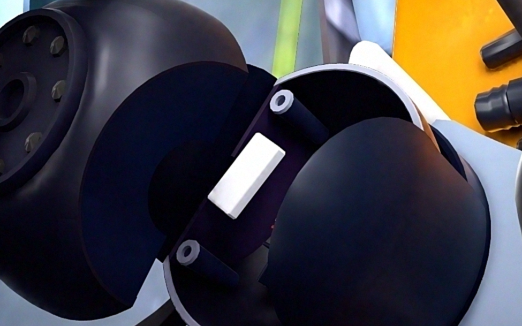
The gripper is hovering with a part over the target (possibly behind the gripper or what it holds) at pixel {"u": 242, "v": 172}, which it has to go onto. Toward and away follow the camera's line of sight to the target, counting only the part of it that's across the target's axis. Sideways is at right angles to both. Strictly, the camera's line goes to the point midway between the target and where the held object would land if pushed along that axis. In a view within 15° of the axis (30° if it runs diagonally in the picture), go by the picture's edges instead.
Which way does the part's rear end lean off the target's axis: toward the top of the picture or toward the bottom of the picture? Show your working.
Leading end at (122,158)
30 mm back along its center line: (50,120)
If it were straight, that would be at (55,111)
The difference has a component of 10.6 px toward the bottom of the picture
At about 3.41 px/mm, that's 10.6 / 3.41 = 3.1 mm
Its rear end leans asin(3.1 / 30) = 6° that way, so its leading end points toward the top of the picture
So: down
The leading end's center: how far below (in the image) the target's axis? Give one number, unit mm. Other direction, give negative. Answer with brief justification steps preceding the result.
Leading end at (122,158), target at (242,172)
Gap along the axis ≈ 43.0 mm
Pushed straight on, it lands at (207,218)
Its miss has a component of 57.5 px toward the bottom of the picture
Scale that way ≈ 3.03 px/mm
Offset = 57.5 / 3.03 = 19.0 mm
So: 19.0
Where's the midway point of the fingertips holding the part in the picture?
(67,130)
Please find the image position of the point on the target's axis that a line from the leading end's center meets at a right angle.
(159,109)
